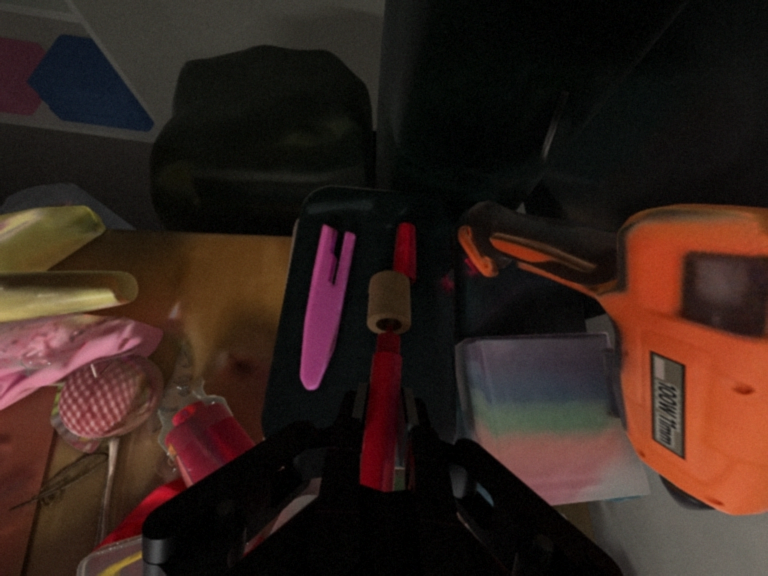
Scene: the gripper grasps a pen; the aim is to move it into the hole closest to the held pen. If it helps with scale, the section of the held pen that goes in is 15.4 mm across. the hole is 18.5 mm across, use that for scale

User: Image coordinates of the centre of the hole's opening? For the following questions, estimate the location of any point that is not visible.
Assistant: (388, 325)
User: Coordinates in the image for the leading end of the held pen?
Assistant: (390, 324)
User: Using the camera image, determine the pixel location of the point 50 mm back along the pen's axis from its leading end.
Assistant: (383, 401)
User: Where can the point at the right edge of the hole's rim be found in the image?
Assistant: (402, 325)
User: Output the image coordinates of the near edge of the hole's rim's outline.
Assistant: (389, 318)
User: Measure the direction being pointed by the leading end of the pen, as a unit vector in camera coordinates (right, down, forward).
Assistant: [0.09, -0.84, 0.54]
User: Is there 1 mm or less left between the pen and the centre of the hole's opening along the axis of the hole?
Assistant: yes
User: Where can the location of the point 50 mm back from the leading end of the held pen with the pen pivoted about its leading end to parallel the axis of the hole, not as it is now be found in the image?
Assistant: (388, 400)
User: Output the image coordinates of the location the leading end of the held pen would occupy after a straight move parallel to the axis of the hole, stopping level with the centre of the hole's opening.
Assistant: (390, 323)
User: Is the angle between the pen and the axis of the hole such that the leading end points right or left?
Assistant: right
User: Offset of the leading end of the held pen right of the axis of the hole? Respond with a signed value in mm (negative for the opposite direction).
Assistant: 0.8
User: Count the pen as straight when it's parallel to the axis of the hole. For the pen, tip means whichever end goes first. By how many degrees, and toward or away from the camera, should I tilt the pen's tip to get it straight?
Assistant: 5 degrees, away from the camera.
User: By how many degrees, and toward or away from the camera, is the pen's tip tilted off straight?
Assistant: 5 degrees, toward the camera.
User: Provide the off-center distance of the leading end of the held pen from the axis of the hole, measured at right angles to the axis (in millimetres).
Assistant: 1.9 mm
